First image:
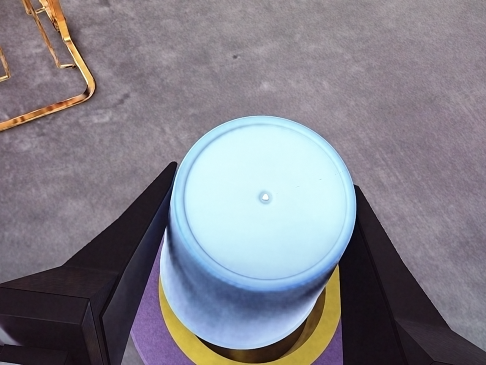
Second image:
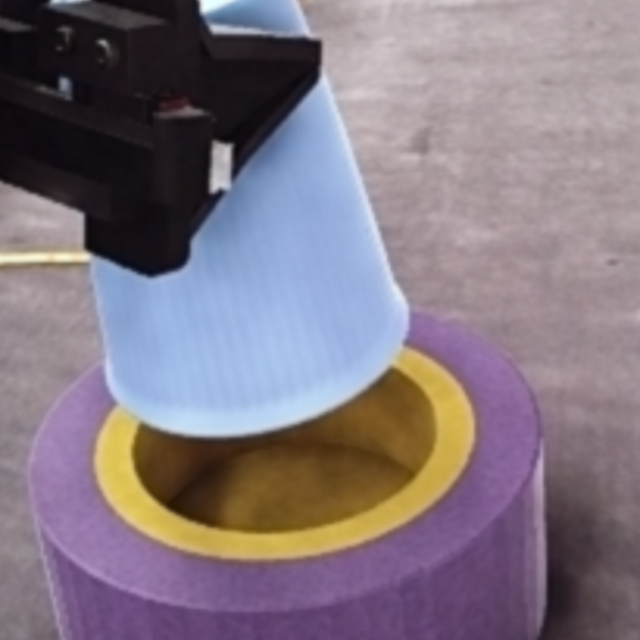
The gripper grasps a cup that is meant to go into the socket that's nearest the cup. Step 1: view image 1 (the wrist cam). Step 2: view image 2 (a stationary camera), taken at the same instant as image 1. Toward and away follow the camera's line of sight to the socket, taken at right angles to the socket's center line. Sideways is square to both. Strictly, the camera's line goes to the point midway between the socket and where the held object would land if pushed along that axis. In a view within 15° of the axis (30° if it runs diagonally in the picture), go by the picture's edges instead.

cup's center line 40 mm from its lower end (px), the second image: [226, 217]
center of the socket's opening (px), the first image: [252, 283]
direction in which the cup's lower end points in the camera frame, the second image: [0.16, 0.82, 0.55]
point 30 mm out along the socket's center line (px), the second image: [274, 343]
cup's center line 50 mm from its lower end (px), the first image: [250, 240]
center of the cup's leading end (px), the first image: [242, 263]
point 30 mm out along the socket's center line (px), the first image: [262, 270]
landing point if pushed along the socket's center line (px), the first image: [236, 274]
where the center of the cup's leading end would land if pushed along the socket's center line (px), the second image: [267, 415]
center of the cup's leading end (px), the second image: [257, 341]
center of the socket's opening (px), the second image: [285, 433]
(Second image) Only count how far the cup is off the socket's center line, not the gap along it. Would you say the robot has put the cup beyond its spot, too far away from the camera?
Yes
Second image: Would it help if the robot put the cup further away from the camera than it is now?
No
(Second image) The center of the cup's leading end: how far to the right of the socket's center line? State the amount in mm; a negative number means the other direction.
-4.3
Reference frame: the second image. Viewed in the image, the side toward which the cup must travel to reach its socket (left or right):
Right
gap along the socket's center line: 25.1 mm
